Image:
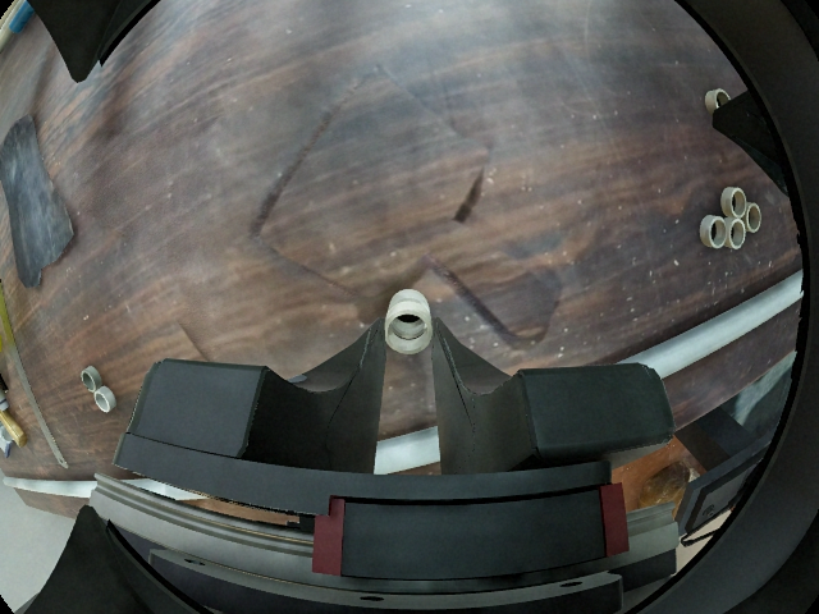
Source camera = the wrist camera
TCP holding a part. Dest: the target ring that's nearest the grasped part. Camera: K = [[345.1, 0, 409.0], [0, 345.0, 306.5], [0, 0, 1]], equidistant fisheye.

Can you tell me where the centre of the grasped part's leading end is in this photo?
[408, 322]
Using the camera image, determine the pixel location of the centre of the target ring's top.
[408, 318]
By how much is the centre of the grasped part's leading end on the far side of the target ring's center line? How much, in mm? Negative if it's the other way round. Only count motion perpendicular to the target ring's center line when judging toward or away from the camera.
-1.6
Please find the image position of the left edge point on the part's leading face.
[385, 321]
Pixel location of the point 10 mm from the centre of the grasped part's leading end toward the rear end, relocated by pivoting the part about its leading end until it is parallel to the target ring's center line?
[408, 330]
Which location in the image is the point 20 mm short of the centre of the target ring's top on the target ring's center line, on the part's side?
[407, 333]
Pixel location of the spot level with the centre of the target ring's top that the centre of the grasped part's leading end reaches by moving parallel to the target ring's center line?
[409, 315]
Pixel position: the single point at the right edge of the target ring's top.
[430, 319]
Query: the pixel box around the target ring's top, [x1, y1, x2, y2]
[386, 297, 430, 338]
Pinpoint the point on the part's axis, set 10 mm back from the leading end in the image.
[407, 332]
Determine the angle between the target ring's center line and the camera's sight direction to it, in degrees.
19
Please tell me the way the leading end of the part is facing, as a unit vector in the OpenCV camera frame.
[0.03, -0.36, 0.93]
